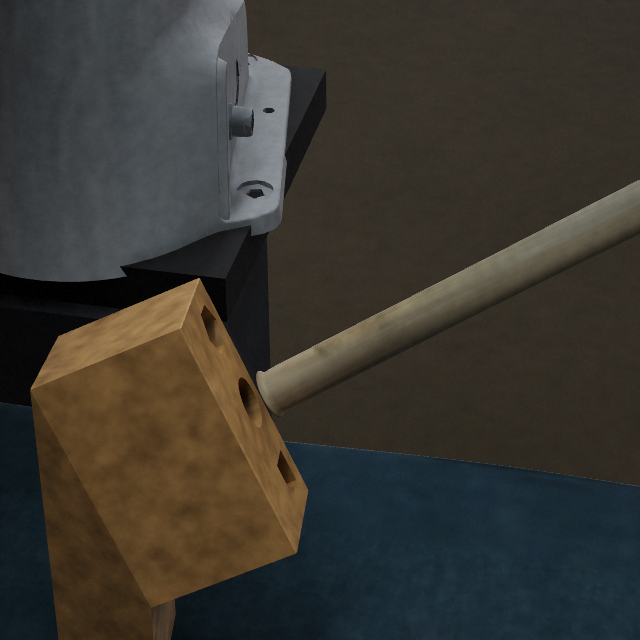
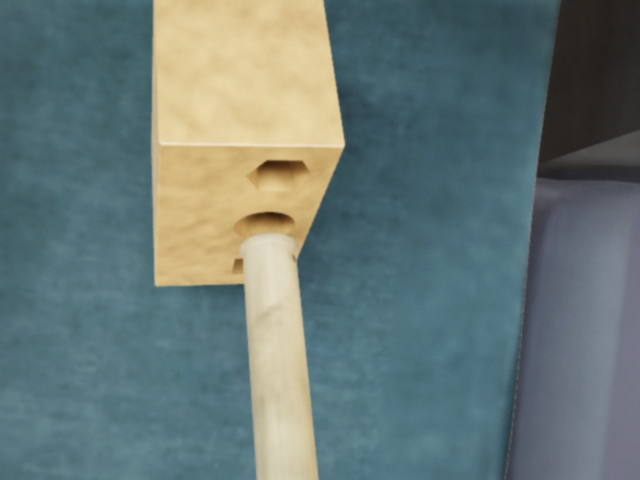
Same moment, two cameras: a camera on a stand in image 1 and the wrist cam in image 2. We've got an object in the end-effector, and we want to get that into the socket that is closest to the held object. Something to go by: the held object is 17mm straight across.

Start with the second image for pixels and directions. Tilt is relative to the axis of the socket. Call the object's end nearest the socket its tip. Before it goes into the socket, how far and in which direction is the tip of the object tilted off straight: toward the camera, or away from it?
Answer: 6.1° away from the camera
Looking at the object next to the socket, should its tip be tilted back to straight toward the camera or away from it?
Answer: Its tip should be tilted back toward the camera.
